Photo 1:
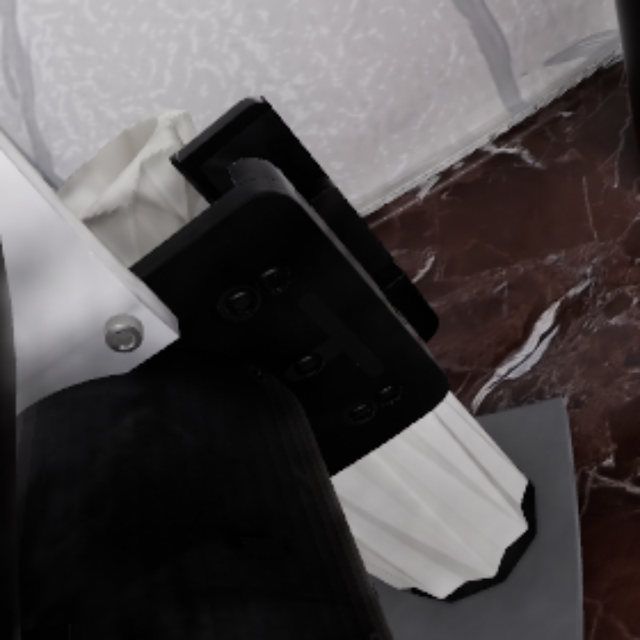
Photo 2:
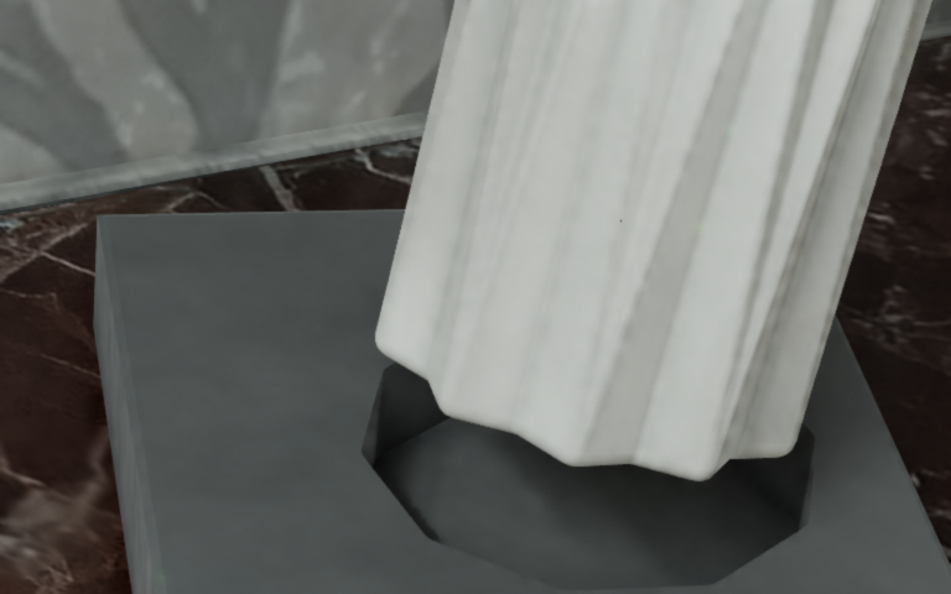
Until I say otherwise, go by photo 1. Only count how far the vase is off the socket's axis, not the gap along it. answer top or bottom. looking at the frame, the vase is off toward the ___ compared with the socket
bottom

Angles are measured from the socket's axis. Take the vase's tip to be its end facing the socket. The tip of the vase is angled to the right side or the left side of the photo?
It is angled to the right side.

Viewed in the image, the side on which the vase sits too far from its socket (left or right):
Right

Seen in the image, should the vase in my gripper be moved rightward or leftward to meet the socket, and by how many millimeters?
Leftward, 2.8 mm

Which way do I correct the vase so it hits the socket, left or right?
left

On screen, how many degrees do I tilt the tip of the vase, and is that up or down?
12°, up
